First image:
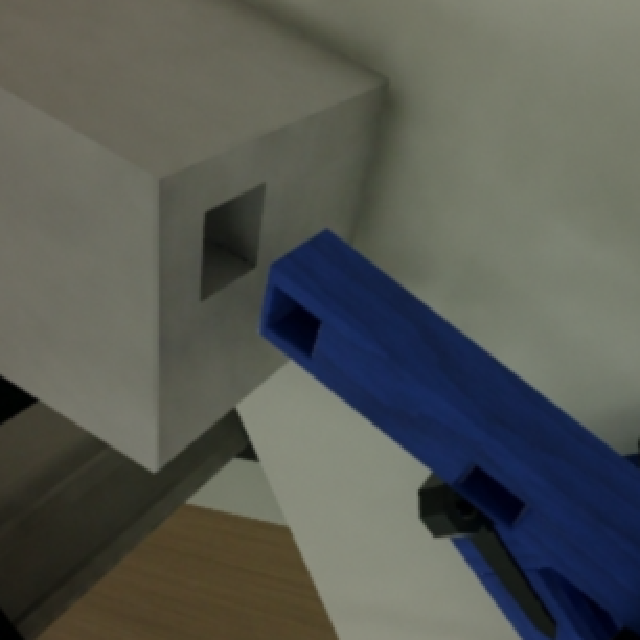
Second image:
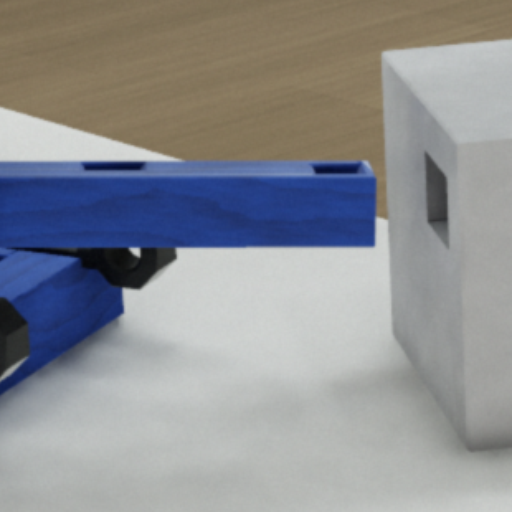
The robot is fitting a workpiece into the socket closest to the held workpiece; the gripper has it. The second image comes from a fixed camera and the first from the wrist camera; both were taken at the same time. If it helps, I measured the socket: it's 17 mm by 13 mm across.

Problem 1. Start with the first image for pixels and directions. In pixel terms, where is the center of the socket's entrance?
(232,242)
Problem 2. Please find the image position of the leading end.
(290,280)
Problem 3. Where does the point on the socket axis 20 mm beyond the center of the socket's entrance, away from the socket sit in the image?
(341,305)
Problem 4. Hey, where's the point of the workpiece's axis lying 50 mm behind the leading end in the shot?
(553,486)
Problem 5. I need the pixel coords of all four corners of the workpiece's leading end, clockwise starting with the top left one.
(268,263), (327,226), (309,293), (255,332)
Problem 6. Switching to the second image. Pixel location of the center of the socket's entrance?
(436,200)
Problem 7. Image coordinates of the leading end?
(372,203)
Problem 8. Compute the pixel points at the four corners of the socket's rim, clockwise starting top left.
(424,149), (446,177), (449,251), (427,221)
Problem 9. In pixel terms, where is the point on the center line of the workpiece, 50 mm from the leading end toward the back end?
(77,203)
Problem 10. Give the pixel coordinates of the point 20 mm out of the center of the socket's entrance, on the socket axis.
(321,211)
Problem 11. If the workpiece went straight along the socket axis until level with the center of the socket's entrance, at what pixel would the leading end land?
(436,197)
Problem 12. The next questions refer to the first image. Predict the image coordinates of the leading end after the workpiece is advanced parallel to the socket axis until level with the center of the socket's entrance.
(230,245)
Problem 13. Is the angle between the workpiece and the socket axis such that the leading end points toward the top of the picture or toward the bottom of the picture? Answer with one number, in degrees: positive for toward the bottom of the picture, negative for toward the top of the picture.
-8
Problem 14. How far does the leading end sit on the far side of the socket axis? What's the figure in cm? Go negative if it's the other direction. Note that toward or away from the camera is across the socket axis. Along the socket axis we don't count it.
0.0
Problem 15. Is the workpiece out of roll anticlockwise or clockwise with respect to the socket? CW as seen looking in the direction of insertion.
anticlockwise
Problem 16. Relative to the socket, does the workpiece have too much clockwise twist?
No.
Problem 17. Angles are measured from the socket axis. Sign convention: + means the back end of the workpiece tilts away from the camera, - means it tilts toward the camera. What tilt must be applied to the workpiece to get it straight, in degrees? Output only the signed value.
-2
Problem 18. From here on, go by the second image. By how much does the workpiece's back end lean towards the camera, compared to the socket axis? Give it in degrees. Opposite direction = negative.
-6
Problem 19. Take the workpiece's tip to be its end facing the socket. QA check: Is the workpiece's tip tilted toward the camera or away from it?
The tip is tilted 6° toward the camera.
